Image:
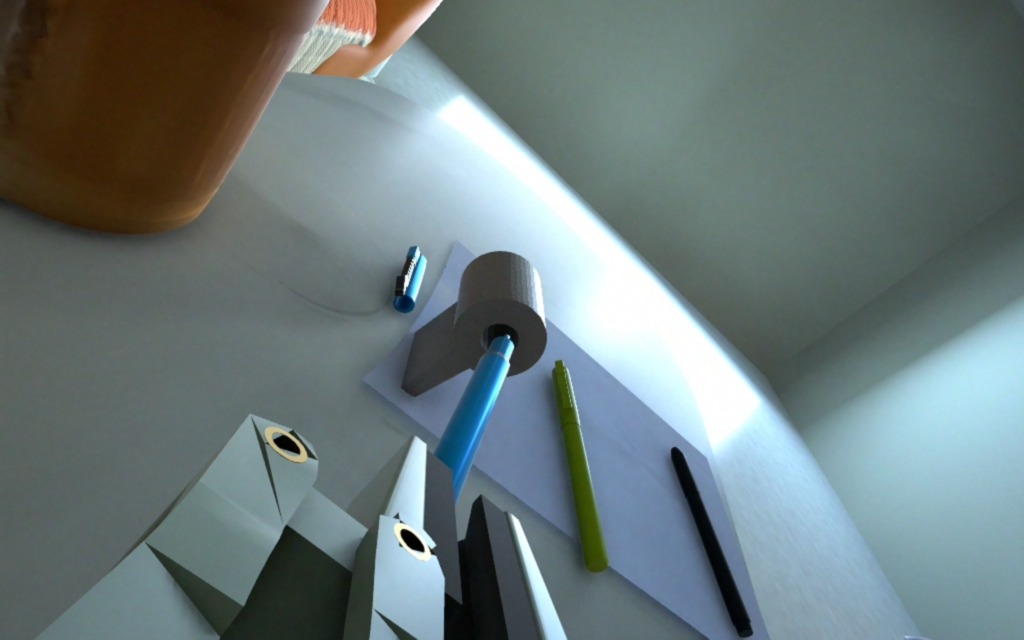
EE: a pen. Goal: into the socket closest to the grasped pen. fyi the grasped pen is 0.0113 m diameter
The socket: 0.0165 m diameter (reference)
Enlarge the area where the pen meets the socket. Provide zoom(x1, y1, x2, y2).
zoom(420, 260, 600, 440)
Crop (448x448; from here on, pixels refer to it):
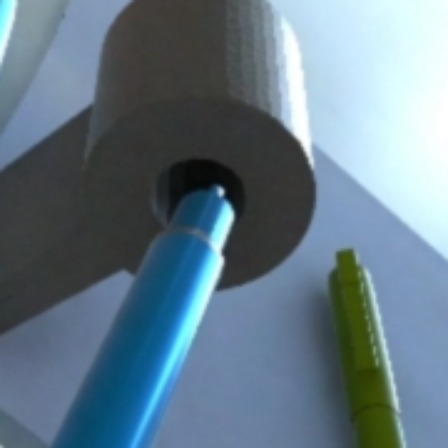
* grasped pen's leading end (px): (217, 189)
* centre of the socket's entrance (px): (198, 199)
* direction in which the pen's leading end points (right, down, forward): [0.19, -0.42, 0.89]
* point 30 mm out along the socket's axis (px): (197, 306)
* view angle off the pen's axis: 29°
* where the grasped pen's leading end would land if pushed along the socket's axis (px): (216, 153)
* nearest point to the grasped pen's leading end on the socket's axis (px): (197, 236)

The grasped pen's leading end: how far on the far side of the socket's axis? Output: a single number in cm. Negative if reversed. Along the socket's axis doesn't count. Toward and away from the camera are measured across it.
-0.92

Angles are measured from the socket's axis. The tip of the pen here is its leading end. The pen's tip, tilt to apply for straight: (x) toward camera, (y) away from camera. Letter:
x

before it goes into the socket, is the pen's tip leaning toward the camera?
no

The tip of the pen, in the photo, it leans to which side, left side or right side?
right

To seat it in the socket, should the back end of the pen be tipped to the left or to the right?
right

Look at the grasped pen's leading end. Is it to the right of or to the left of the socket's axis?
right

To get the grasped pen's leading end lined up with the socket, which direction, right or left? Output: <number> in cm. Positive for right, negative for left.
-0.31
